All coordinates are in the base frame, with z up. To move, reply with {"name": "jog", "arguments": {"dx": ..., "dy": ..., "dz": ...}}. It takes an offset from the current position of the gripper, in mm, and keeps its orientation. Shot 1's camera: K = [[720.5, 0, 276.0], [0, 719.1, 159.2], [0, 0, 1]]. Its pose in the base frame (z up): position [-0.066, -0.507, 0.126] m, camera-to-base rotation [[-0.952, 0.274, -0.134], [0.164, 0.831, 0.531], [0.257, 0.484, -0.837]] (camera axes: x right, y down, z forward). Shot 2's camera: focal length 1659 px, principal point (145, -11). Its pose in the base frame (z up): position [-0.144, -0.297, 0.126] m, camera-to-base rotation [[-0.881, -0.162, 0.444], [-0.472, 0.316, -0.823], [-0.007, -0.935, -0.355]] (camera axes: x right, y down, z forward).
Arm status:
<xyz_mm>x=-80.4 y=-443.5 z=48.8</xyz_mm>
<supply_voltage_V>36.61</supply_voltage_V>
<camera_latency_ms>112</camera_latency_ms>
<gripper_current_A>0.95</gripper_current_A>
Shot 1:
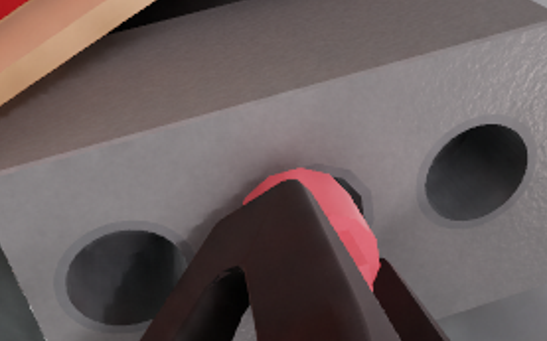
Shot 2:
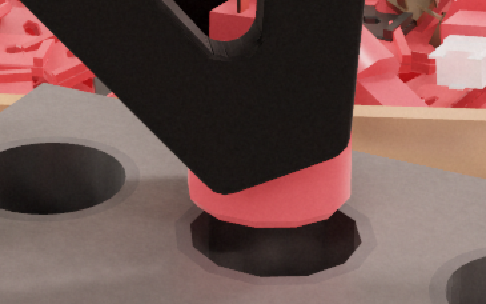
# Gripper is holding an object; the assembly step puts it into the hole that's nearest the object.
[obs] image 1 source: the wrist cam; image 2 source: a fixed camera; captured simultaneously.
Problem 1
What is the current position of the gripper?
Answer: x=-80.4 y=-443.5 z=48.8
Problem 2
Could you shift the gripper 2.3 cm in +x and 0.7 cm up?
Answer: {"name": "jog", "arguments": {"dx": 23.0, "dy": 0.0, "dz": 7.0}}
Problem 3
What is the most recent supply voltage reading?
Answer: 36.61 V
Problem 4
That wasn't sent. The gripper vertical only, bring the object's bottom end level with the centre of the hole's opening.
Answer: {"name": "jog", "arguments": {"dx": 0.0, "dy": 0.0, "dz": -2.0}}
